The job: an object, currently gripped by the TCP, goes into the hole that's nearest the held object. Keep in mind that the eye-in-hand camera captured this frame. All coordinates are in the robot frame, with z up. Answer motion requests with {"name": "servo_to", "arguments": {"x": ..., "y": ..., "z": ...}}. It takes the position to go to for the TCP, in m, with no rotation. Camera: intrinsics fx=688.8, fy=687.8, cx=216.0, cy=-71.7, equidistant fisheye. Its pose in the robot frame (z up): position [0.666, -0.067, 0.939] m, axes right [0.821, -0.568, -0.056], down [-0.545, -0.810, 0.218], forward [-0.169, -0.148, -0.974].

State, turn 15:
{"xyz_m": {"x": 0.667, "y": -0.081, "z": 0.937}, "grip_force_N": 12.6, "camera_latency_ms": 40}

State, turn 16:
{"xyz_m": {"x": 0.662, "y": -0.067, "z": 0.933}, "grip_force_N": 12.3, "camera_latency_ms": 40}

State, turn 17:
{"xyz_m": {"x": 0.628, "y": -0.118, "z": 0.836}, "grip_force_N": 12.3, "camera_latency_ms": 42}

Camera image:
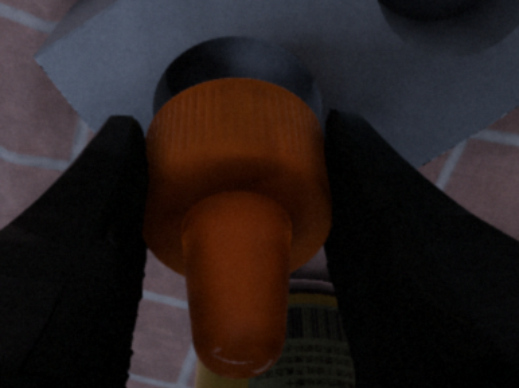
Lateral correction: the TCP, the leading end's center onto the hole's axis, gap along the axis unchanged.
{"name": "servo_to", "arguments": {"x": 0.628, "y": -0.118, "z": 0.836}}

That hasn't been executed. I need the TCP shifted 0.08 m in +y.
{"name": "servo_to", "arguments": {"x": 0.628, "y": -0.038, "z": 0.836}}

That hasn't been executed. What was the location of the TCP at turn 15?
{"x": 0.667, "y": -0.081, "z": 0.937}
